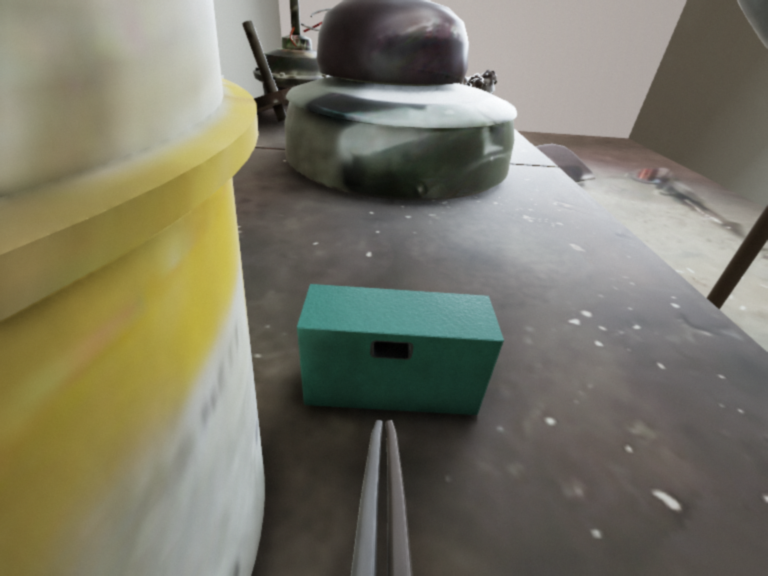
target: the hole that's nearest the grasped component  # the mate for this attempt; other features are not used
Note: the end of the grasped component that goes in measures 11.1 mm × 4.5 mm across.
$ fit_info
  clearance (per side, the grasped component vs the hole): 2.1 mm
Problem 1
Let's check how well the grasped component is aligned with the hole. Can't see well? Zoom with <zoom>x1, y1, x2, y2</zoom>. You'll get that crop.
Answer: <zoom>260, 260, 520, 520</zoom>
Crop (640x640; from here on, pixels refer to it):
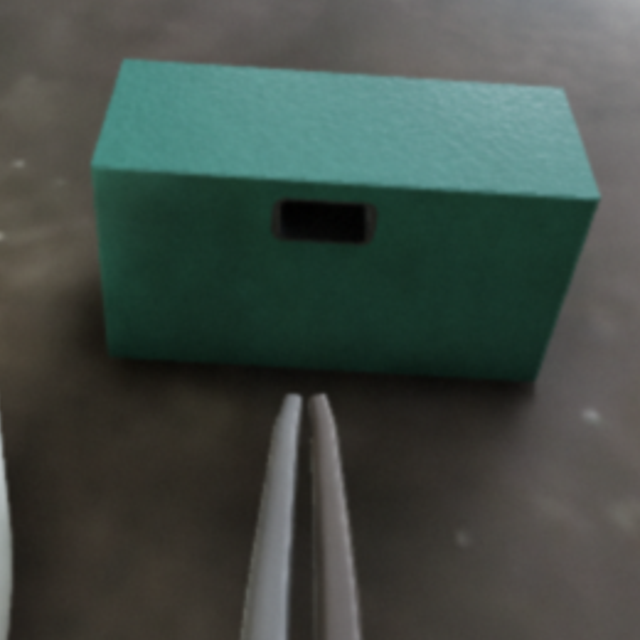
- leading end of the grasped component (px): (305, 398)
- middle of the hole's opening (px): (323, 222)
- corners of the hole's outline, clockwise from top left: (279, 200), (373, 205), (367, 243), (276, 237)
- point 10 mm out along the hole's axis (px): (323, 268)
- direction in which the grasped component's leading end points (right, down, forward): [0.01, -0.60, 0.80]
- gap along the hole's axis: 34.2 mm
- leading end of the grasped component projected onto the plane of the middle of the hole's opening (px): (309, 216)

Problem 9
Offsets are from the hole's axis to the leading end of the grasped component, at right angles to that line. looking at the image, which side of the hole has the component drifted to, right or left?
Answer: left

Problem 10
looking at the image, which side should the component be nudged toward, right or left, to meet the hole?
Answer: right

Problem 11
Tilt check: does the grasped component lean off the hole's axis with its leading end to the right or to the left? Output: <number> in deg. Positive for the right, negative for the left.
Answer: -1
